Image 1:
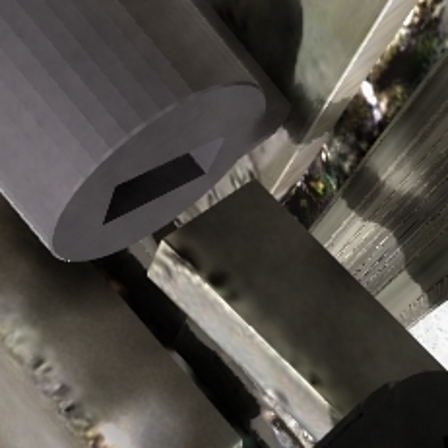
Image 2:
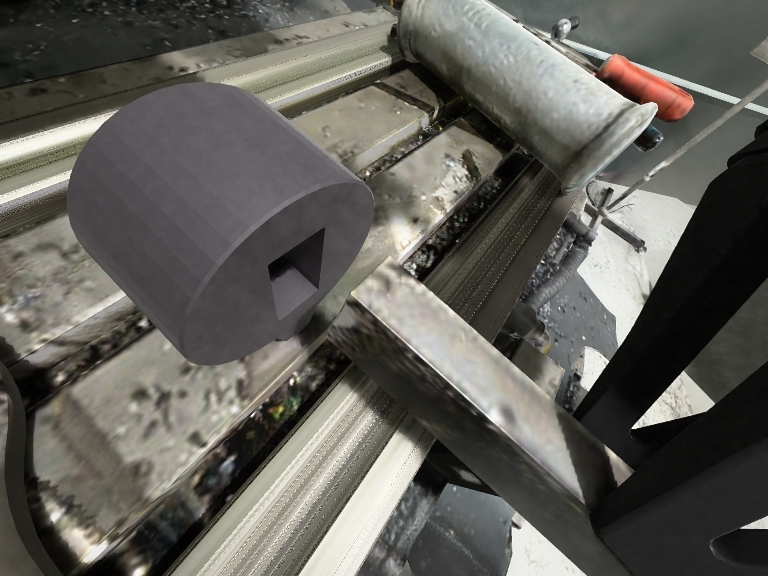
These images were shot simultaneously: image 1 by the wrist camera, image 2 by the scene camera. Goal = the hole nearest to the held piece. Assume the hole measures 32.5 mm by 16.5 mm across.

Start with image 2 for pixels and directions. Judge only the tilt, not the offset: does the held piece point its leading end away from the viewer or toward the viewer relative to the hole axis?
Toward
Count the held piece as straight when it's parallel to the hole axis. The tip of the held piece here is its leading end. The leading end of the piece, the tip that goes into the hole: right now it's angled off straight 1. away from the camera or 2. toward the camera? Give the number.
2
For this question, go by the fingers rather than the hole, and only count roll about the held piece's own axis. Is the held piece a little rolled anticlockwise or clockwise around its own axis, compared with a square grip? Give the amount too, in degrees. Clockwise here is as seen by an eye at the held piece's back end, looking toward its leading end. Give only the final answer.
Anticlockwise, 36°
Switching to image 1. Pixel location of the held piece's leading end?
(201,224)
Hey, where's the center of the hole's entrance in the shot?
(165,179)
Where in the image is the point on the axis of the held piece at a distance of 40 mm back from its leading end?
(327,348)
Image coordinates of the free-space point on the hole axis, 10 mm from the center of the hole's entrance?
(193,212)
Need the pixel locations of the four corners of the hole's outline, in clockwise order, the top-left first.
(115,186), (227,134), (206,173), (102,225)
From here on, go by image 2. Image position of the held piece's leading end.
(353,300)
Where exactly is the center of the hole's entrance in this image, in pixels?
(298,280)
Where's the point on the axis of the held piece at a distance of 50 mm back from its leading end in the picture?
(500,432)
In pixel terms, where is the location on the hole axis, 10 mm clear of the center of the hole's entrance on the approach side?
(325,304)
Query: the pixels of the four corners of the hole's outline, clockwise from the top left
(267,265), (325,226), (318,289), (278,322)
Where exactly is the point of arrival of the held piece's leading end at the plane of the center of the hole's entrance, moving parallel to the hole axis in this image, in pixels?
(313,263)
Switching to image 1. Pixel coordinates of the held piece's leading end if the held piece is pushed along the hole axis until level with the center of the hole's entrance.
(159,172)
